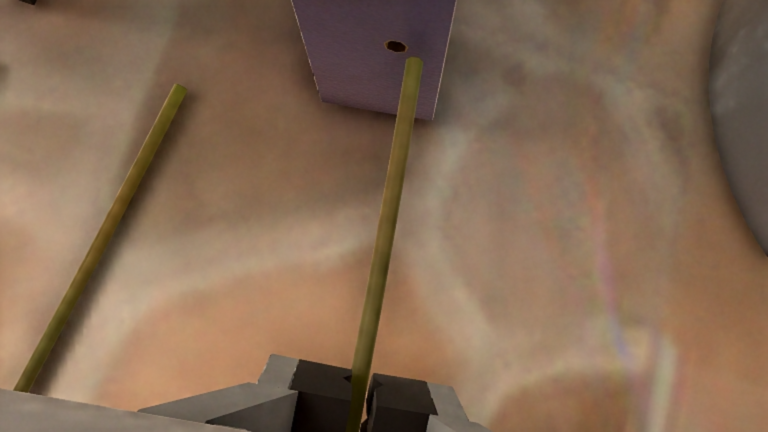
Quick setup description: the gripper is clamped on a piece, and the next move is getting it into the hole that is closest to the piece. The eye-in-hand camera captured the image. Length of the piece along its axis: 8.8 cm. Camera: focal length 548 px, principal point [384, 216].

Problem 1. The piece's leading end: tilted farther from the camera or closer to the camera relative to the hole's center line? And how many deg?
Farther, 5°
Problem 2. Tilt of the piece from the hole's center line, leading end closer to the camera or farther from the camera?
Farther
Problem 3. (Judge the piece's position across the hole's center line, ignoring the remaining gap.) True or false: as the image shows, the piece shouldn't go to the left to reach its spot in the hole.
False
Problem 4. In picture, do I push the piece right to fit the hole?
No
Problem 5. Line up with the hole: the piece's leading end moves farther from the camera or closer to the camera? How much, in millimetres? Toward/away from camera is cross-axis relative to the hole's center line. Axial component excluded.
Farther, 0.6 mm
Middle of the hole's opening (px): [395, 46]
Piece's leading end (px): [414, 61]
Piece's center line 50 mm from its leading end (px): [375, 282]
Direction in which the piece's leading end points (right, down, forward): [0.17, -0.94, 0.29]
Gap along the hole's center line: 2.9 mm
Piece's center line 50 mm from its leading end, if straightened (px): [373, 284]
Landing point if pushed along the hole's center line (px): [417, 49]
